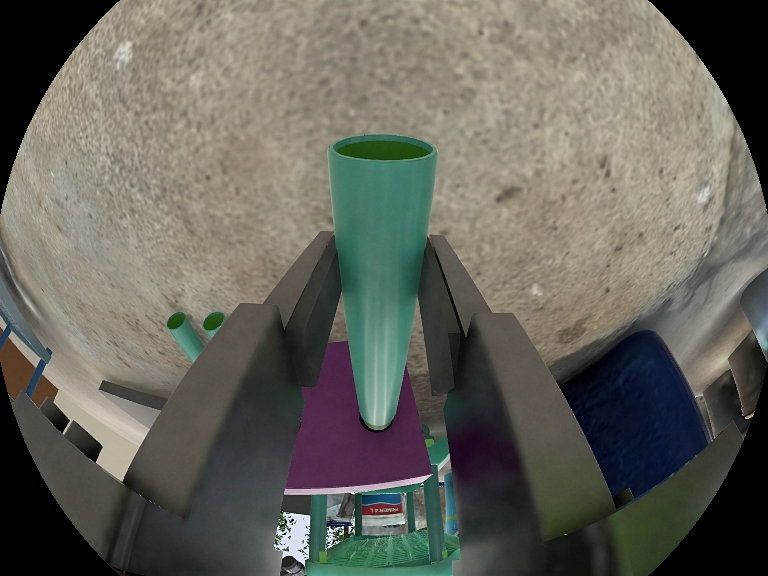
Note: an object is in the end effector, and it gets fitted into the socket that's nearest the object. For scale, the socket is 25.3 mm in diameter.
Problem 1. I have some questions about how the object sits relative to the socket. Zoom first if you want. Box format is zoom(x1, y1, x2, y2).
zoom(290, 340, 410, 460)
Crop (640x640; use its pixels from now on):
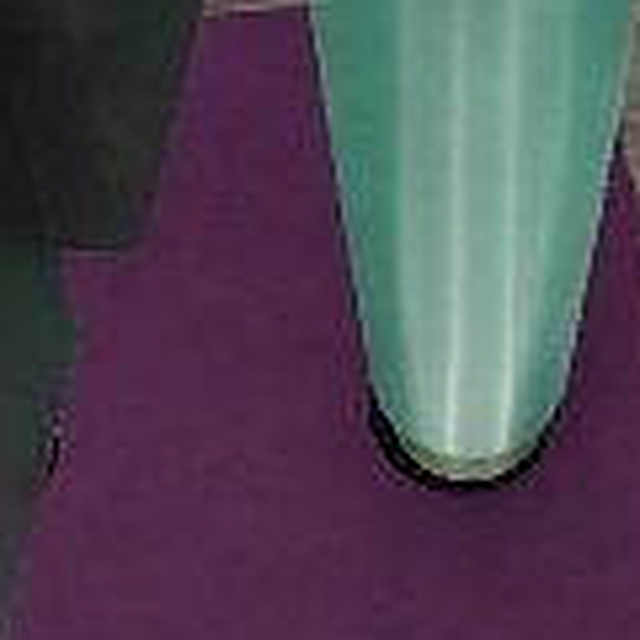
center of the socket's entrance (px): (462, 405)
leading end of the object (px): (468, 410)
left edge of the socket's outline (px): (366, 402)
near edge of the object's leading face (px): (466, 482)
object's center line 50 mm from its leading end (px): (470, 266)
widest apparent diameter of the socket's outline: 193 px
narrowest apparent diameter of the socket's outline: 172 px
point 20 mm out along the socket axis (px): (463, 347)
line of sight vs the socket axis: 21 degrees
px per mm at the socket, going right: 7.6
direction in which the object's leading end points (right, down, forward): [-0.02, 0.70, 0.71]
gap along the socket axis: 2 mm
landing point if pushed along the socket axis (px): (467, 416)
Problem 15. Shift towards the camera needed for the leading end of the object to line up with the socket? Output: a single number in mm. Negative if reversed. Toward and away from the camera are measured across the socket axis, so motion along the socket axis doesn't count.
-2
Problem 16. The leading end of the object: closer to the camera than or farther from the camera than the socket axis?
closer
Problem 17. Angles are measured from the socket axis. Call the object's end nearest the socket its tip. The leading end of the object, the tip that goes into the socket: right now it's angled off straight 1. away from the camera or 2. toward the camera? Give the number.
1
